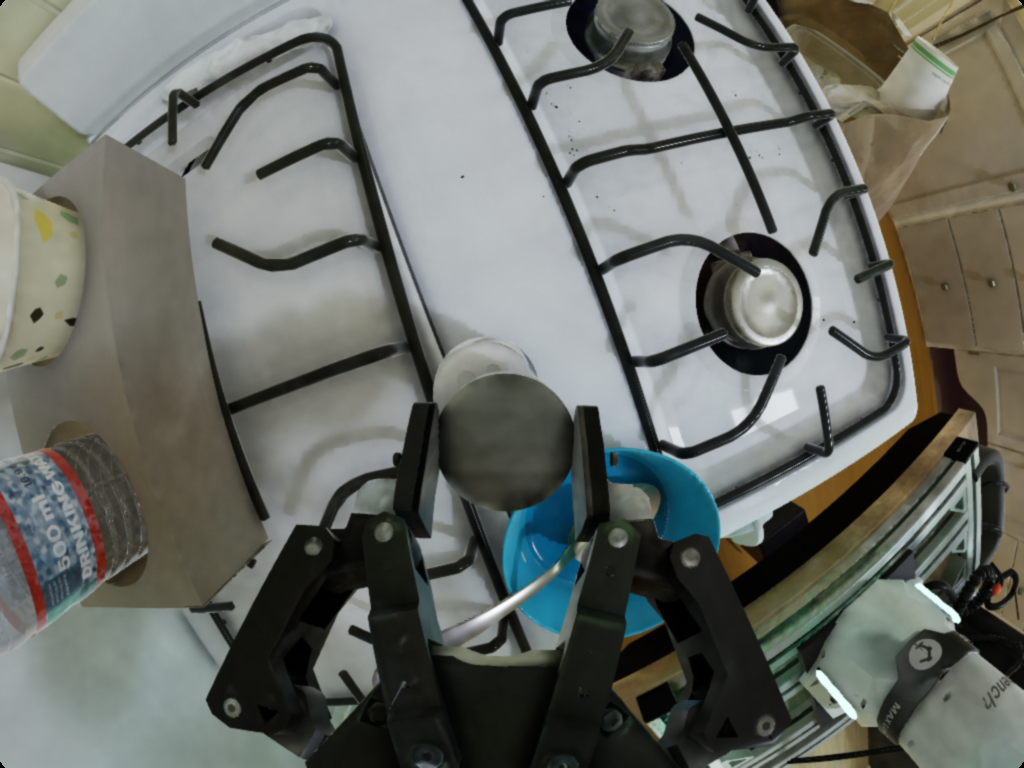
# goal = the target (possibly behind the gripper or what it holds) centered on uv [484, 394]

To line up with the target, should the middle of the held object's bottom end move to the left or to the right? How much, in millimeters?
7.8 mm left
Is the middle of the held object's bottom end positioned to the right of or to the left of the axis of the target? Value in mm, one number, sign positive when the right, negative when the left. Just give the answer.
7.8
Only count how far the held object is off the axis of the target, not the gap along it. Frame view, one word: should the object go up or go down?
up
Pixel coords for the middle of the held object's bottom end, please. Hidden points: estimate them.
(505, 436)
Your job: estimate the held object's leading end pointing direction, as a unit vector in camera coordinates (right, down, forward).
[-0.01, -0.09, 1.00]
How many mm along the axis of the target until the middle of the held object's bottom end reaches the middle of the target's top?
Hard to tell when looking along the axis: about 2 to 19 mm. A look from the side would help.
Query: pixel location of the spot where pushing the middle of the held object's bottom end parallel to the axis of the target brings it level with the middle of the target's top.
(505, 427)
